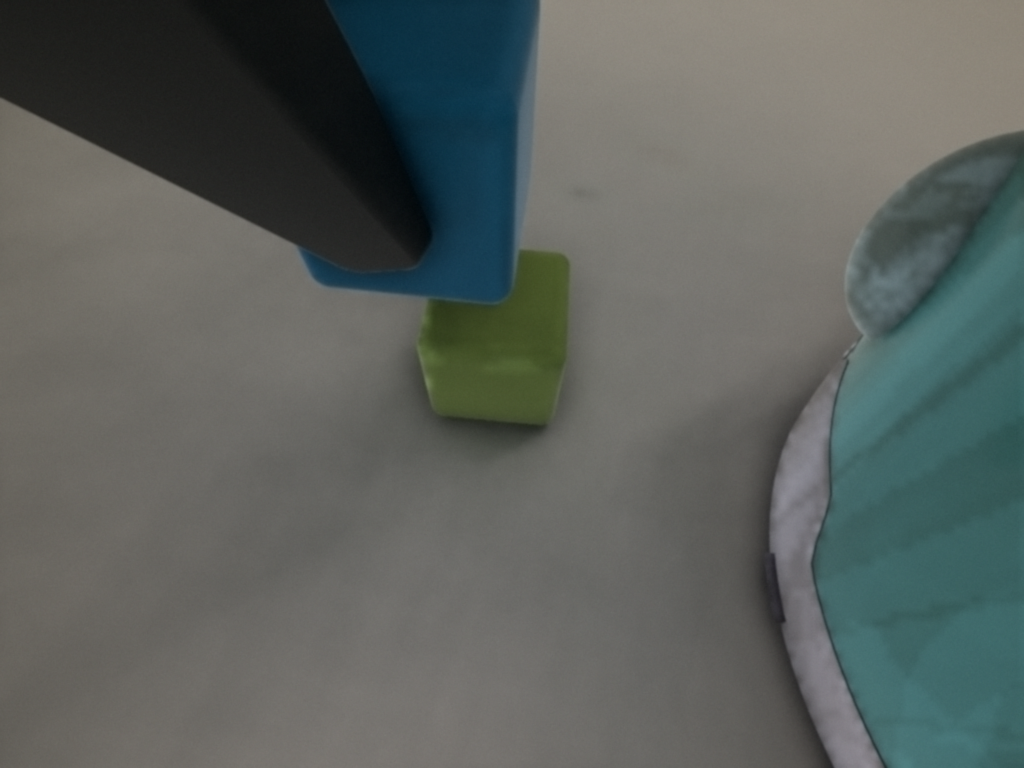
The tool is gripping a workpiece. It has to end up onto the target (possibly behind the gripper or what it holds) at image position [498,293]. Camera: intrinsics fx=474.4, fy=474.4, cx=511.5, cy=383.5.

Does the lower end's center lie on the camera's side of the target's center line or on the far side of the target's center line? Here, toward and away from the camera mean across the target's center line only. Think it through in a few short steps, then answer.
Lower end at [430, 232], target at [498, 293]
Gap along the axis ≈ 18.3 mm
Pushed straight on, it lands at [443, 315]
Its miss has a component of 18.4 px towards the camera
Scale that way ≈ 4.37 px/mm
Offset = 18.4 / 4.37 = 4.2 mm
Answer: Camera's side
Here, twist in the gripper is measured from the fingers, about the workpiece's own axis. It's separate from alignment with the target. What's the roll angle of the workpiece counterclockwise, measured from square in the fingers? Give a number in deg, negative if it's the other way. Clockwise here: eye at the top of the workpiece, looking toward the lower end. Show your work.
Across its lower end, its midline runs from [343, 224] to [519, 241]
Square in the fingers, that would run from [350, 211] to [515, 254]
So it's rolled about 12° counterclockwise
Answer: 12
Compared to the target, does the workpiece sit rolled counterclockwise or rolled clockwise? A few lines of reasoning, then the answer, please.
Across its lower end, its midline runs from [343, 224] to [519, 241]
Matched to the target, that would run from [342, 225] to [519, 239]
So it's rolled about 2° clockwise
Answer: Clockwise
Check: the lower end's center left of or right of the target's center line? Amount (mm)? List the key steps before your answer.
Lower end at [430, 232], target at [498, 293]
Gap along the axis ≈ 18.3 mm
Pushed straight on, it lands at [443, 315]
Its miss has a component of 56.5 px left
Scale that way ≈ 5.66 px/mm
Offset = 56.5 / 5.66 = 10.0 mm
Answer: 10.0 mm left
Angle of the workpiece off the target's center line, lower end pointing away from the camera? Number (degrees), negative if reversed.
0
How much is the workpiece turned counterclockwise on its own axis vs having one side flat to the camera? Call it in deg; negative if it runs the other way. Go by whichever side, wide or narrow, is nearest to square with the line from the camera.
-18
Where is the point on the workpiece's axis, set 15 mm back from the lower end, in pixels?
[413, 129]
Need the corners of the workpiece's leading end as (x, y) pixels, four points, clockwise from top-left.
[367, 167], [528, 182], [508, 313], [313, 292]
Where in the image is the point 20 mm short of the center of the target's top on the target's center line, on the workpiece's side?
[498, 199]
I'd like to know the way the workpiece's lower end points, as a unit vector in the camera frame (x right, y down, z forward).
[-0.02, 0.50, 0.86]
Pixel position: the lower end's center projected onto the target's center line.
[498, 209]
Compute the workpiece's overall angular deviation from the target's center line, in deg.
1
